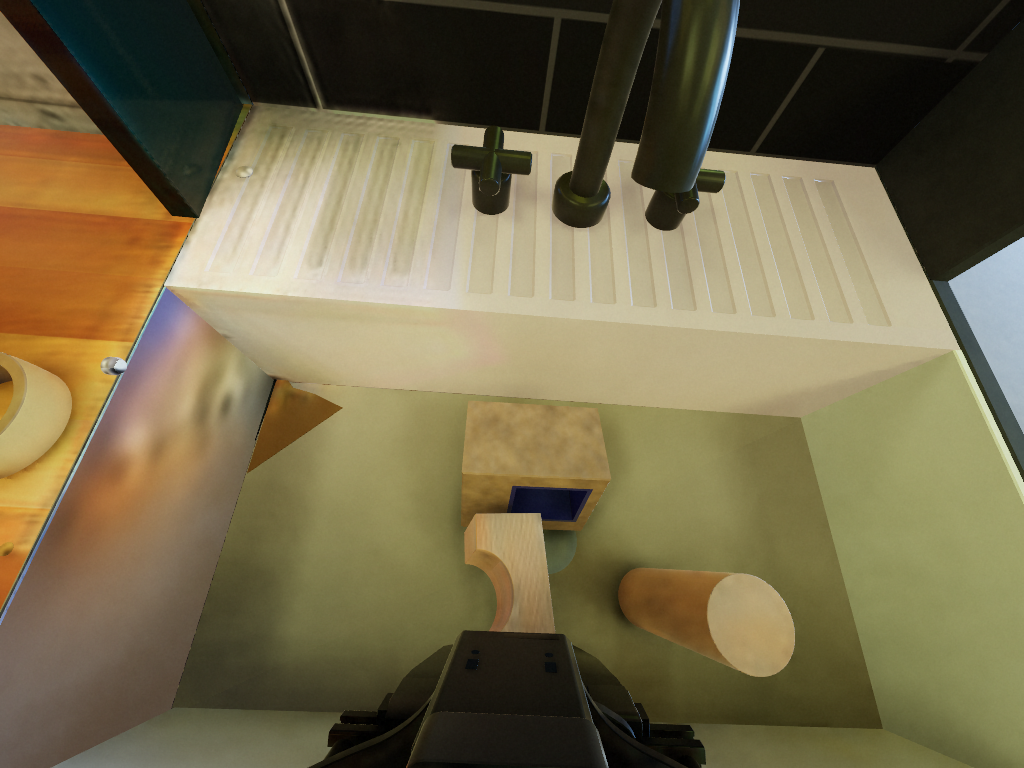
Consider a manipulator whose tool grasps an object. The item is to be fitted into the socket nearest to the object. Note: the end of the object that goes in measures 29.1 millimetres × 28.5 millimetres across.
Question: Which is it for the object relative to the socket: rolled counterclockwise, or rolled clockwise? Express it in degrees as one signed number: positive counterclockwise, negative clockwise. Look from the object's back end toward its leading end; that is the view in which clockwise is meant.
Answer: -9
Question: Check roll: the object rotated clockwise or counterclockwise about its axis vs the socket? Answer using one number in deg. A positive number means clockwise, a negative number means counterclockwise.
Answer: 9
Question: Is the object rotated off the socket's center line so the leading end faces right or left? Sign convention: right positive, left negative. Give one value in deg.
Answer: -5
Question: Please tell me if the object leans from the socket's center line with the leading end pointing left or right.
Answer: left
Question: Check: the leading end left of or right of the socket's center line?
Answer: left
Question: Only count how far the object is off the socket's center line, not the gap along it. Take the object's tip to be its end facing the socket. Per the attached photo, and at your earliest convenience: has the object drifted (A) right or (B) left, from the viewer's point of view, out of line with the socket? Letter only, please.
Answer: B
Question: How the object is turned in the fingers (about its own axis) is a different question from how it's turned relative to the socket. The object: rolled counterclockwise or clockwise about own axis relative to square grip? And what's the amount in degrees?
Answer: clockwise, 16°
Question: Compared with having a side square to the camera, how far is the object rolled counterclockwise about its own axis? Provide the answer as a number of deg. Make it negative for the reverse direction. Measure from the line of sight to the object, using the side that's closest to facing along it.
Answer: -15
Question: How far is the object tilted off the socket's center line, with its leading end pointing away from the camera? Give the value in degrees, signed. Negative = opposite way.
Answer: -8
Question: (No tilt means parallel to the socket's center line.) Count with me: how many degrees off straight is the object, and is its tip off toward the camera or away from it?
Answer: 8 degrees, toward the camera.
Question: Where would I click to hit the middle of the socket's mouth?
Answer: (546, 505)
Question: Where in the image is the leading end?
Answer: (500, 522)
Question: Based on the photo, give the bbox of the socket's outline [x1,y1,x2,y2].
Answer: [509, 488, 587, 520]
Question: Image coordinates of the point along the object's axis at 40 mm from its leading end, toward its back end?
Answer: (508, 625)
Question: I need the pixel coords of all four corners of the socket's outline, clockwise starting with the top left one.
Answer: (516, 488), (587, 491), (572, 520), (509, 517)
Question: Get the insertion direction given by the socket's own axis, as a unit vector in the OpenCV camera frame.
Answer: [0.00, -0.74, 0.67]
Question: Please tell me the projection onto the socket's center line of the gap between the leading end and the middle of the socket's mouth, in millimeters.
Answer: 8.1 mm
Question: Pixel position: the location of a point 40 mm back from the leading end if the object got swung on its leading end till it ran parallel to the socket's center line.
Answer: (499, 623)
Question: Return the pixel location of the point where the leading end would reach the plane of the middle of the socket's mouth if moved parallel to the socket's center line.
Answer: (501, 505)
